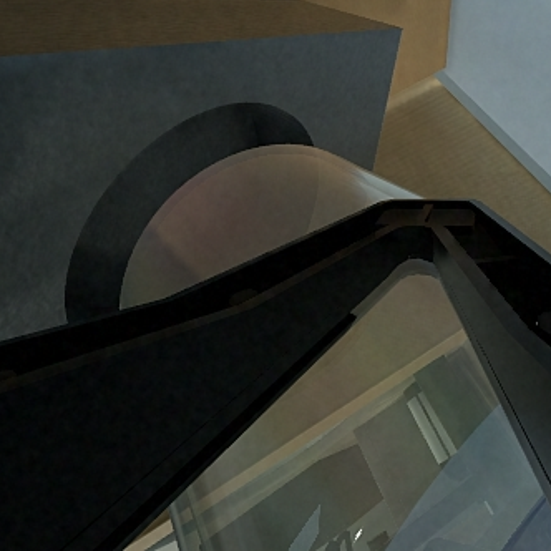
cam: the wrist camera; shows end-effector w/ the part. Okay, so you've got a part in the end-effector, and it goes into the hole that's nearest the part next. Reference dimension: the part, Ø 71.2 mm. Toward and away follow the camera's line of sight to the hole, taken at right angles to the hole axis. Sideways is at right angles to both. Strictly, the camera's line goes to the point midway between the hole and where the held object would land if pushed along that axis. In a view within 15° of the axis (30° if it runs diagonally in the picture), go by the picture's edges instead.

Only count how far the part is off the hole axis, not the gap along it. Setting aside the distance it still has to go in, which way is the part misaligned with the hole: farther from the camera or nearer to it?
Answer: Farther
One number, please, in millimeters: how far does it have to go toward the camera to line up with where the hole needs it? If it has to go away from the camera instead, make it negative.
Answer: +5.3 mm
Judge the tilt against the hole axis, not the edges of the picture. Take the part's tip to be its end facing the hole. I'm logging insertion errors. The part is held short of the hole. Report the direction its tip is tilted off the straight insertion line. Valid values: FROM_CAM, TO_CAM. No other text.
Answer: FROM_CAM
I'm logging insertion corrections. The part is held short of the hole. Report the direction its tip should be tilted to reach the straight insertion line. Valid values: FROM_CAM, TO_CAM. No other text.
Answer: TO_CAM
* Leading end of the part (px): (275, 283)
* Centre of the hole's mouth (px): (221, 240)
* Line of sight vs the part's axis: 36 degrees
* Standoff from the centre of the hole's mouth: 18.1 mm
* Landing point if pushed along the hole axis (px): (230, 247)
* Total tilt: 25 degrees
